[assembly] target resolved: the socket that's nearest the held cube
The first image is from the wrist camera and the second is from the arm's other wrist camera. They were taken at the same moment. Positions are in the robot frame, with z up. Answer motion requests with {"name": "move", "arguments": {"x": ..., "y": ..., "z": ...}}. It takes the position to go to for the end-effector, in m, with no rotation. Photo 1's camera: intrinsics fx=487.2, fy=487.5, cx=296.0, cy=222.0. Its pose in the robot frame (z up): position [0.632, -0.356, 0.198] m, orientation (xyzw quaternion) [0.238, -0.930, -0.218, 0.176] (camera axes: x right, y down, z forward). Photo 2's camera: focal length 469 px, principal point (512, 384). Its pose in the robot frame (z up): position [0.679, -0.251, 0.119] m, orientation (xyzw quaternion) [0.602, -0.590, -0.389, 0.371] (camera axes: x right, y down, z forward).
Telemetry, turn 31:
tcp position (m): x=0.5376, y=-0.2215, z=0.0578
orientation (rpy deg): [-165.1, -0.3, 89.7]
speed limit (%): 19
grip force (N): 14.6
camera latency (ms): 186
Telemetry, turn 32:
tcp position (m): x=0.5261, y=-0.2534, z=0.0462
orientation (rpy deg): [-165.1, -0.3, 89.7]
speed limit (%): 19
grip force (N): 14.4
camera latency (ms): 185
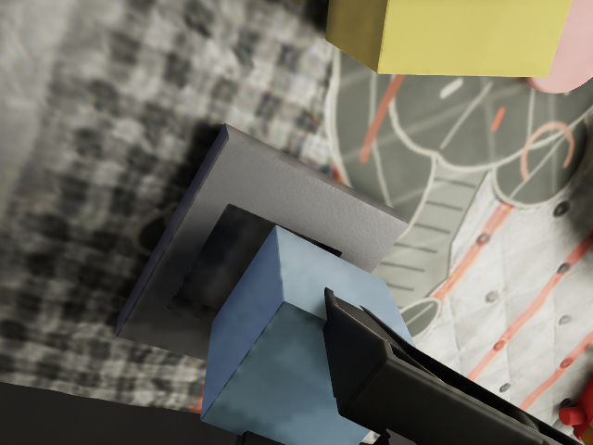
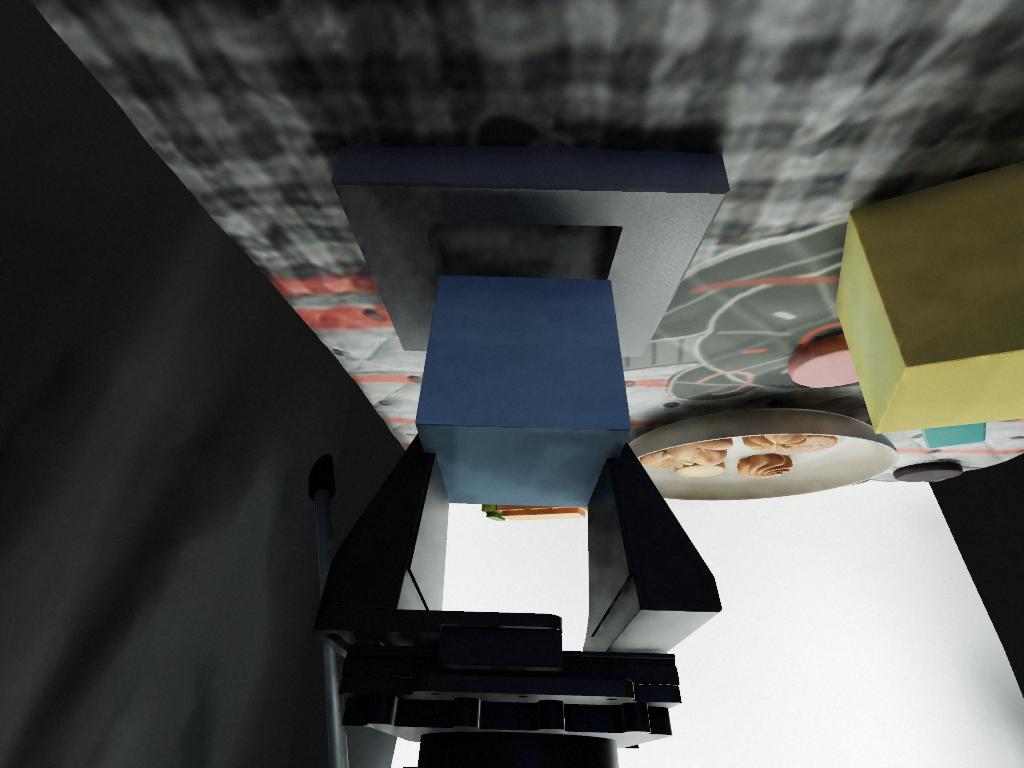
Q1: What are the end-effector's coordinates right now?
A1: x=0.5261, y=-0.2534, z=0.0462

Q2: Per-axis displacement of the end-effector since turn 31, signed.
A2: x=-0.0115, y=-0.0319, z=-0.0116

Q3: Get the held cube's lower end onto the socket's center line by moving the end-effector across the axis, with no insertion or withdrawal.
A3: {"name": "move", "arguments": {"x": 0.5476, "y": -0.2525, "z": 0.0462}}
